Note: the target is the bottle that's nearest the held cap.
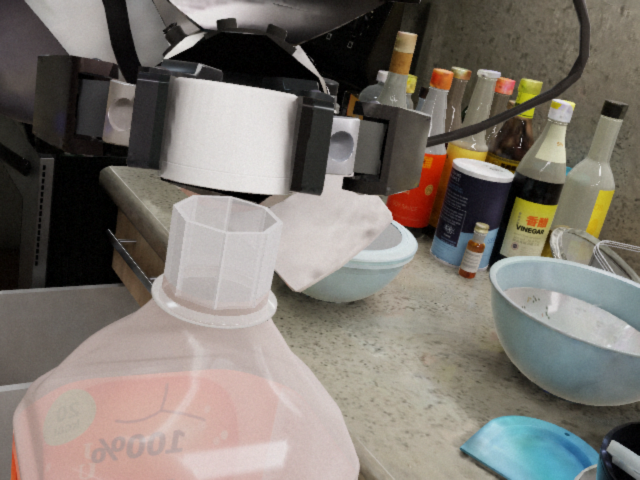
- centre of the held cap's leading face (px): (225,183)
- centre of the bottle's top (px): (228,213)
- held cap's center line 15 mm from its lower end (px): (233,121)
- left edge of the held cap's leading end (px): (157,174)
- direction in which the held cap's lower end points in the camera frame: [-0.14, 0.98, 0.16]
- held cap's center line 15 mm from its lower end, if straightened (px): (235,123)
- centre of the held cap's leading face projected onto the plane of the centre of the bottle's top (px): (220,215)
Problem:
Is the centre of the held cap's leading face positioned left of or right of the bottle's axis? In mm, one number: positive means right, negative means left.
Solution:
-1.9
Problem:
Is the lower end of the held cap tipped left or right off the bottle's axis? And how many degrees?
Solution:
2 deg right
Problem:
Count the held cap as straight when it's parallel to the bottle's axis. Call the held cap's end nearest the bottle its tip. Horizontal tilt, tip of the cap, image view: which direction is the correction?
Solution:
Left
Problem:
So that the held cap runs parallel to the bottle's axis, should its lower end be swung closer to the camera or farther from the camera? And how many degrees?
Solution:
12 deg farther
